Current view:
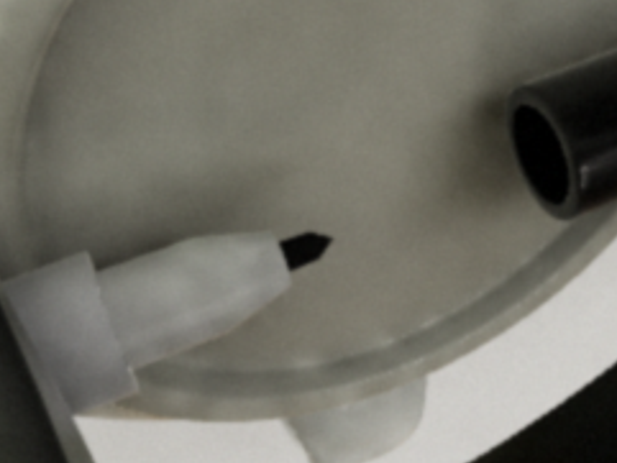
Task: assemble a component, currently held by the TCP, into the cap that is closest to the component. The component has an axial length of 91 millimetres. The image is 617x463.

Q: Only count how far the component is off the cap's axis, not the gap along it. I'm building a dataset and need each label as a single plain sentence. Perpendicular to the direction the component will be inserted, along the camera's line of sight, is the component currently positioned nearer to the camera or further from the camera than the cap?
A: It is positioned further from the camera.
